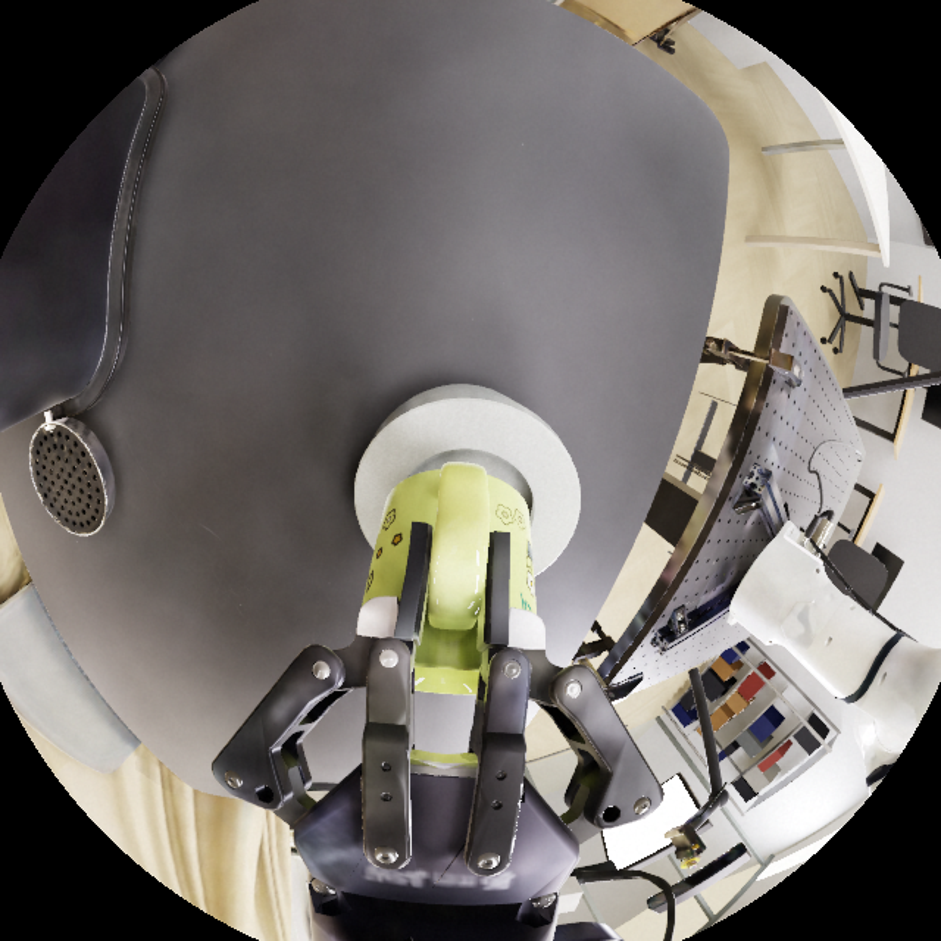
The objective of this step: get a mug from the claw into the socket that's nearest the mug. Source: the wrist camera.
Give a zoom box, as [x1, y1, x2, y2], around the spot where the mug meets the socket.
[240, 290, 680, 730]
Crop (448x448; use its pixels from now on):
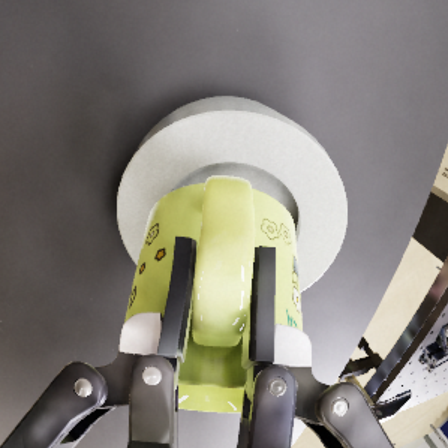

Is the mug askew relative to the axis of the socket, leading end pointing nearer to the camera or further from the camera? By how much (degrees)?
Nearer, 22.3°

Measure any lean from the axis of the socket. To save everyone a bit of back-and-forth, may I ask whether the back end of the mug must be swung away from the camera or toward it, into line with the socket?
Toward

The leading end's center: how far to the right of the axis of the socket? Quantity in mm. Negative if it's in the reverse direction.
-6

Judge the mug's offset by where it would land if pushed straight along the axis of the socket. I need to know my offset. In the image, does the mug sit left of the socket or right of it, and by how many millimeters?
Left of it, 6 mm

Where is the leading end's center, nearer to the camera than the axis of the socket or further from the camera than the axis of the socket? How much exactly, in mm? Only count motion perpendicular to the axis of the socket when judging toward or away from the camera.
Nearer, 8 mm

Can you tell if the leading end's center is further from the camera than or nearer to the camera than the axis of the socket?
Nearer

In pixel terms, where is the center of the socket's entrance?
(230, 227)

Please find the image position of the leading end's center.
(221, 230)

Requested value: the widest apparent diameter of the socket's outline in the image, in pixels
139 px

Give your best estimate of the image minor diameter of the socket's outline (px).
118 px

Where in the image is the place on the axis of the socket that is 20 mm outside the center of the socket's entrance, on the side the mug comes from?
(229, 245)

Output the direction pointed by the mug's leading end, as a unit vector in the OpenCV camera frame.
[0.04, -0.74, 0.68]

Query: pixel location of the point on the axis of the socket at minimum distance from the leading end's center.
(229, 243)

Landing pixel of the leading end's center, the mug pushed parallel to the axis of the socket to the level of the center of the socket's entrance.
(222, 215)
